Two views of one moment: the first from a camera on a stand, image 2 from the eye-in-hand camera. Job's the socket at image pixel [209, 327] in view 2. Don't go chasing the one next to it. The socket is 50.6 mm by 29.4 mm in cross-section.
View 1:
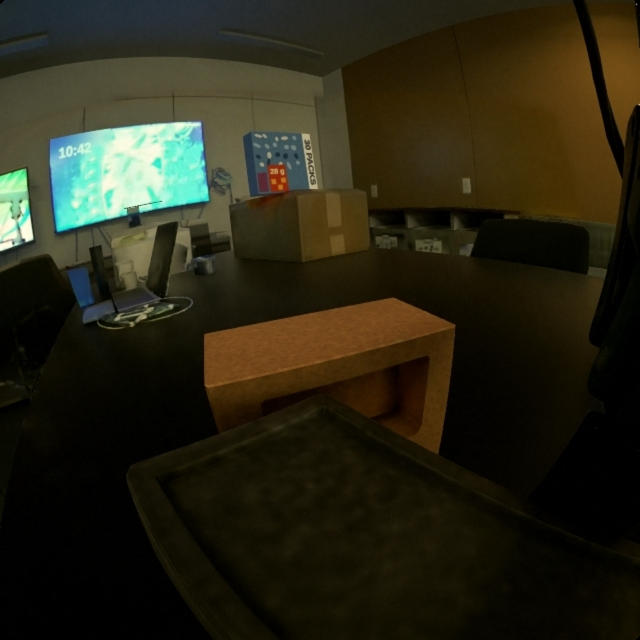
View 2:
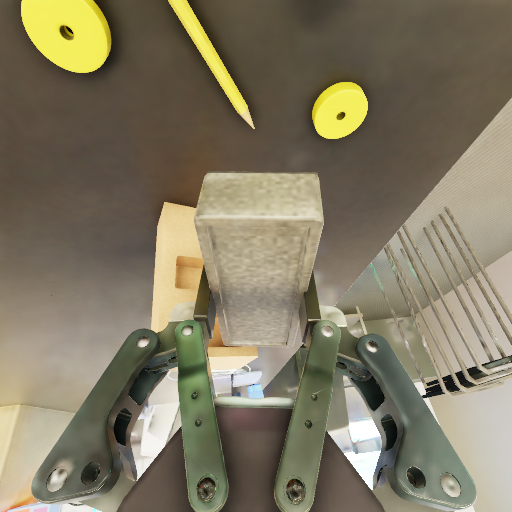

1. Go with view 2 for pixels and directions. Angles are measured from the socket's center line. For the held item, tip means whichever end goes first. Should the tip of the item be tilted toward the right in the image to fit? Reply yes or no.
no
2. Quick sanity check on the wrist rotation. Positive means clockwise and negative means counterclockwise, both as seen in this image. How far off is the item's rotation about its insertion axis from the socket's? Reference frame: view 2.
10.2°
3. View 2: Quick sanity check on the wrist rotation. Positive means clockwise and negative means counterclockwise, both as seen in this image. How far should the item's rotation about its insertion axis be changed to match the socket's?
-10.2°
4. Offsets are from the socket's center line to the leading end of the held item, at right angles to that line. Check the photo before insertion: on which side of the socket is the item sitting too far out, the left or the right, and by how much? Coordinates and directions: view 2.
The right, 33.8 mm
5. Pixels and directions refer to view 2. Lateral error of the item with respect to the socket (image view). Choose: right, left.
Right
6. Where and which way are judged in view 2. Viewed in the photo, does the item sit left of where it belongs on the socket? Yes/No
No
